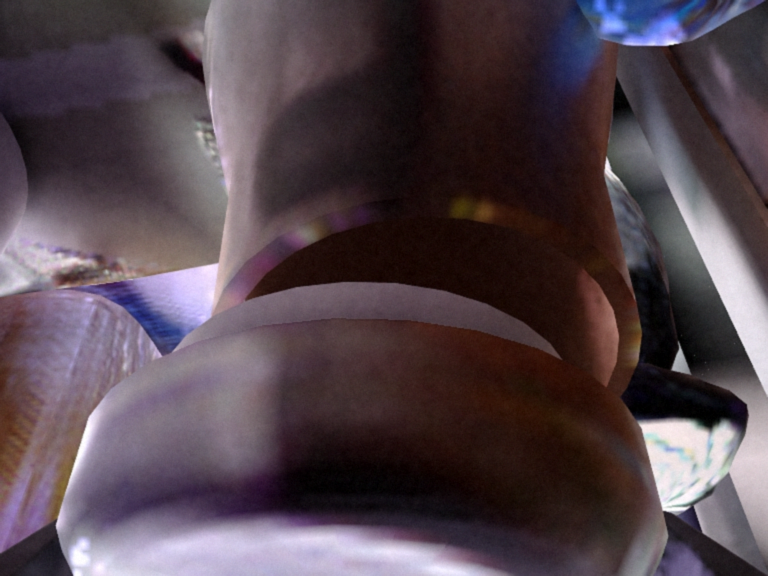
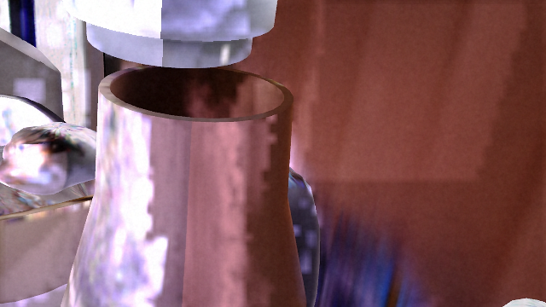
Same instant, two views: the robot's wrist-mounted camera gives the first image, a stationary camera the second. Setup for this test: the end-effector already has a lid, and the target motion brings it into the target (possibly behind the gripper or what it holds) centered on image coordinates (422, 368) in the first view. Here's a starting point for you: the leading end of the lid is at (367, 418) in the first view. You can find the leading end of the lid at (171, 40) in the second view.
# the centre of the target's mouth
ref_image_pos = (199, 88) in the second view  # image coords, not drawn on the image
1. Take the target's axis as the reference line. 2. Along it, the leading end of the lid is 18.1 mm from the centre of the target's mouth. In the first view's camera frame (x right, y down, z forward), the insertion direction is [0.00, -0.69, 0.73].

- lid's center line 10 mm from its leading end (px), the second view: (172, 16)
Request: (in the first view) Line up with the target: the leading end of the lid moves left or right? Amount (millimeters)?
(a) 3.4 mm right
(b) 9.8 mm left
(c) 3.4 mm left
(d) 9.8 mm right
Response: d
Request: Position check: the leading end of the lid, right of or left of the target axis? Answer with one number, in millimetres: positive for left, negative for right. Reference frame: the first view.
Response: 9.8
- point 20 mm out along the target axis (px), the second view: (201, 40)
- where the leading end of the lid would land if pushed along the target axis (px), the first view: (368, 335)
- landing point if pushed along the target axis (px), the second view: (170, 82)
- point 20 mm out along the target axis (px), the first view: (427, 459)
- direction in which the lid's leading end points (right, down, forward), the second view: [-0.14, 0.87, 0.47]
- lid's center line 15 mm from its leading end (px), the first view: (365, 505)
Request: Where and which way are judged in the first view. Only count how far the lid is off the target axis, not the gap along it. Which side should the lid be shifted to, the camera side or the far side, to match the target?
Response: The far side, 9.2 mm.
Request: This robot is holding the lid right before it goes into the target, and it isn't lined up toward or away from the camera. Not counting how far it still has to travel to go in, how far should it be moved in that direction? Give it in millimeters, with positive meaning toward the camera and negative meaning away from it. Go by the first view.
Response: -9.2 mm
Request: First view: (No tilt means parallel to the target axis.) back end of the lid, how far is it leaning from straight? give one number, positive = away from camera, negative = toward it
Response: +5°
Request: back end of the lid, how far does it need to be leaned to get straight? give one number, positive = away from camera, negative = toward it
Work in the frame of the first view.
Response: -5°
